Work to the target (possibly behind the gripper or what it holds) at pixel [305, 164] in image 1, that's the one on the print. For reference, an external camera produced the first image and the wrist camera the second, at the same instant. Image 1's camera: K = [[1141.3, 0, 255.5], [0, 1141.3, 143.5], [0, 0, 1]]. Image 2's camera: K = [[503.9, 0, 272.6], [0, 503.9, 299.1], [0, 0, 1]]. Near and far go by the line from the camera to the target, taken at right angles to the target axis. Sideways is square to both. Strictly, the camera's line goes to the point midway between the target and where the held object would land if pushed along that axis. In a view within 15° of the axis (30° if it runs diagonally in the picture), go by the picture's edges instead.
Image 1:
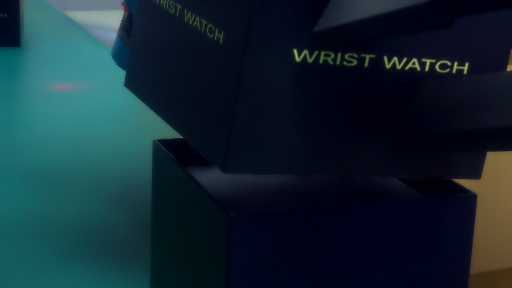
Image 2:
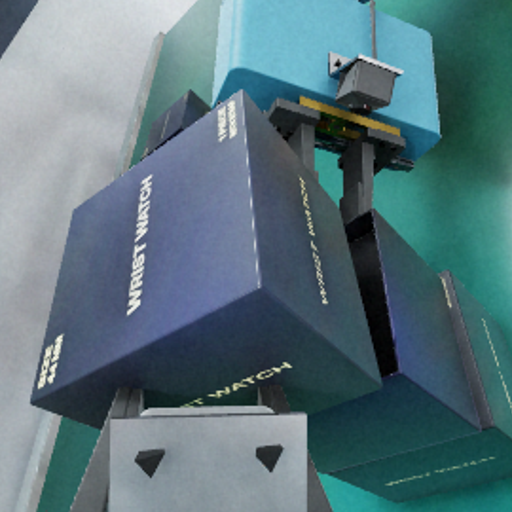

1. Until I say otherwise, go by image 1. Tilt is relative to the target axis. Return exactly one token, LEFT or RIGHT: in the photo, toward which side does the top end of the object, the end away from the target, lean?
RIGHT
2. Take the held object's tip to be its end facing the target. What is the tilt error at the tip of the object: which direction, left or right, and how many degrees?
Left, 7°
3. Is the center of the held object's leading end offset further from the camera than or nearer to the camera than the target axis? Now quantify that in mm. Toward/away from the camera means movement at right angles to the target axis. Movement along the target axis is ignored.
11.8 mm nearer
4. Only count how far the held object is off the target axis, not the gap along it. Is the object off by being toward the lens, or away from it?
Toward the lens, 11.8 mm.
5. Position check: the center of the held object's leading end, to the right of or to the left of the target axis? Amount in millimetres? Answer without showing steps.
4.7 mm left
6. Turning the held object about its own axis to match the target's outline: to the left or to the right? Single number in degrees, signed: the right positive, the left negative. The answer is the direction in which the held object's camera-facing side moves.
-4
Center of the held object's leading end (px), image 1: (293, 131)
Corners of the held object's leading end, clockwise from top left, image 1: (122, 86), (345, 99), (482, 180), (223, 174)
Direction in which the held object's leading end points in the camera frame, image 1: [-0.17, 0.95, 0.27]
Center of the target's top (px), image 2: (302, 319)
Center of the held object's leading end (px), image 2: (264, 328)
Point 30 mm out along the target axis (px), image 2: (257, 288)
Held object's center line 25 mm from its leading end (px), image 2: (229, 302)
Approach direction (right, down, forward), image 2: [0.66, 0.46, 0.60]
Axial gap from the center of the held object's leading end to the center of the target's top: 15.3 mm
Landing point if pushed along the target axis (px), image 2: (287, 343)
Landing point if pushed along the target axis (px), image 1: (291, 173)
